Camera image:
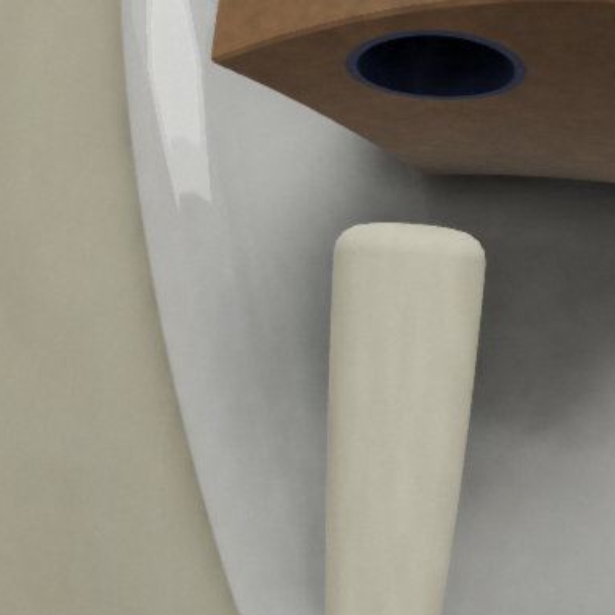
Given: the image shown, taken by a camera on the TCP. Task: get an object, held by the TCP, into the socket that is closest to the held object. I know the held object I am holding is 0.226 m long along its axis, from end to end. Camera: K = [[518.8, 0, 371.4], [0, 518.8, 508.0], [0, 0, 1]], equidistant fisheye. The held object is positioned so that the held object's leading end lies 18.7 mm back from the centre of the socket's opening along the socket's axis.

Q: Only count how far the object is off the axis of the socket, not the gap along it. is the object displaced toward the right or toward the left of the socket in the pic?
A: toward the left

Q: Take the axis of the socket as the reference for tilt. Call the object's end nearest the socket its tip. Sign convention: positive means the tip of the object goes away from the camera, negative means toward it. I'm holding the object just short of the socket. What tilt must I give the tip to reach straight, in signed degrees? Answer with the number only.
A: 4

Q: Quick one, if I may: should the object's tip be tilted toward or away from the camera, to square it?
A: Away

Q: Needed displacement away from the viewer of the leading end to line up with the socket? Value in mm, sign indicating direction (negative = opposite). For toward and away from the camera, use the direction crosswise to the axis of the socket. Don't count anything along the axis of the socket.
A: +3

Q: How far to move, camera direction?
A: 3 mm away from the camera.

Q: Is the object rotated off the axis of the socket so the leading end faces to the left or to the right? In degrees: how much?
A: Right, 1 degree

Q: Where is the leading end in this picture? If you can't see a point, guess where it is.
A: [411, 227]

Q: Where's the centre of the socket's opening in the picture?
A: [435, 69]

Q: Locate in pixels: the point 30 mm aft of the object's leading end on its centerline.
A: [391, 511]

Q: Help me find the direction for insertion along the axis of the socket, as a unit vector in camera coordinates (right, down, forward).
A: [0.05, -0.92, -0.38]

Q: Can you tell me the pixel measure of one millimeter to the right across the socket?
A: 9.8

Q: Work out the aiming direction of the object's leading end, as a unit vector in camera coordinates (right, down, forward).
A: [0.05, -0.89, -0.45]

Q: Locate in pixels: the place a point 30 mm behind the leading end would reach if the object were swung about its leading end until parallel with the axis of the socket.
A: [393, 520]

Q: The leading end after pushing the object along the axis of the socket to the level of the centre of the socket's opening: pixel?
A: [419, 56]
